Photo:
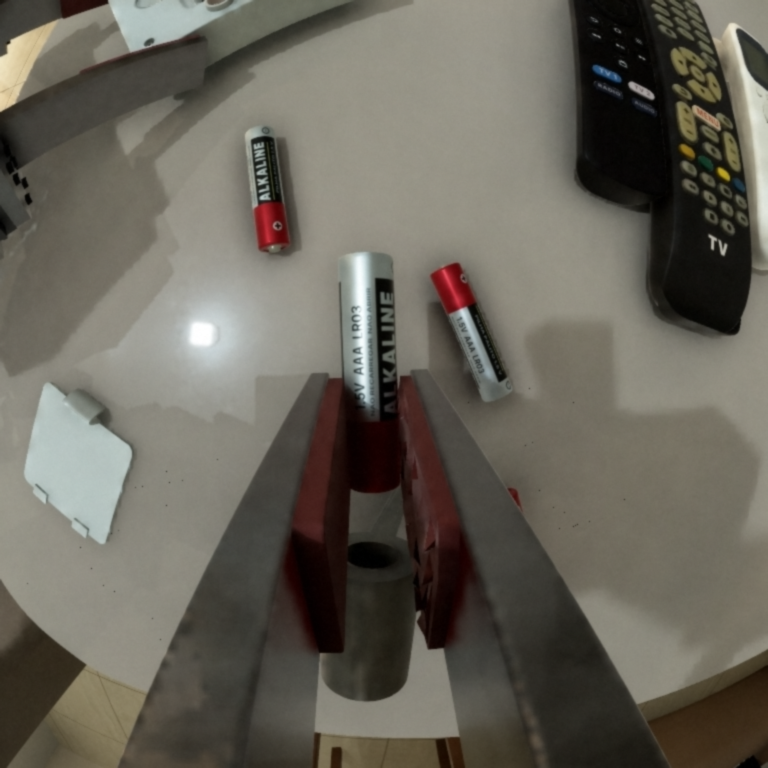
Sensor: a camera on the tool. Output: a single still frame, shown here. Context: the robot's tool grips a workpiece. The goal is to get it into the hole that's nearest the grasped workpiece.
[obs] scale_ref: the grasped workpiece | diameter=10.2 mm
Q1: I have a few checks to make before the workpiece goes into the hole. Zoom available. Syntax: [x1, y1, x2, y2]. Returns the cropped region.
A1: [200, 170, 600, 570]
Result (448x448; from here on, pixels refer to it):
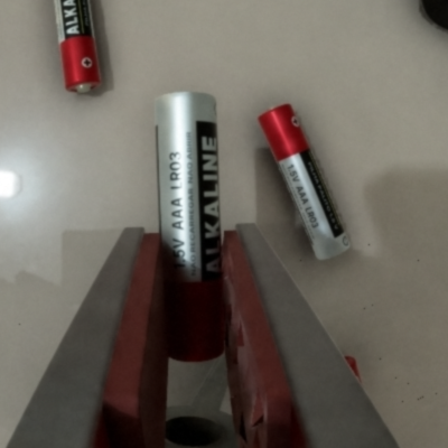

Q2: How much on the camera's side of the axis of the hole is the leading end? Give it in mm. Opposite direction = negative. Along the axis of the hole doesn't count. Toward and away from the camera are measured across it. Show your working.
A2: Leading end at (195, 358), hole at (191, 430)
Gap along the axis ≈ 12.8 mm
Pushed straight in, it lands at (191, 423)
Its miss has a component of 7.5 px farther from the camera
Scale that way ≈ 2.65 px/mm
Offset = 7.5 / 2.65 = 2.8 mm
=> -2.8

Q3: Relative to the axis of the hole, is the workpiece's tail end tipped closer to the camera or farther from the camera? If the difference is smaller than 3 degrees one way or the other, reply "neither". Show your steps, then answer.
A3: If it were straight, the workpiece would be seen about 70° from end-on
It's seen about 69° from end-on
Its tail end leans 70 - 69 = 1° closer to the camera, so its leading end points farther from the camera
=> neither

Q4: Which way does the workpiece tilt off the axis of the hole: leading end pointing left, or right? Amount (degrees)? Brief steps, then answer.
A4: Leading end at (195, 358)
30 mm back along its center line: (188, 182)
If it were straight, that would be at (205, 183)
The difference has a component of 17.7 px left
At about 6.12 px/mm, that's 17.7 / 6.12 = 2.9 mm
Its tail end leans asin(2.9 / 30) = 6° that way, so its leading end points right
=> 6 degrees right

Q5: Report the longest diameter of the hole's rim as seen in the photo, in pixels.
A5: 62

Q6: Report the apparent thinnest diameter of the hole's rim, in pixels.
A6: 30

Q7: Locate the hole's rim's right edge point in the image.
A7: (222, 432)

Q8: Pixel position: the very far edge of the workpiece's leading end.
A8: (195, 348)

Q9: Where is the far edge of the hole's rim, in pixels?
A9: (192, 416)

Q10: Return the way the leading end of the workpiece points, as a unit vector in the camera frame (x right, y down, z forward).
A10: [0.04, 0.99, 0.10]

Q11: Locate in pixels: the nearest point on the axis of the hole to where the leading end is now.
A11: (195, 364)
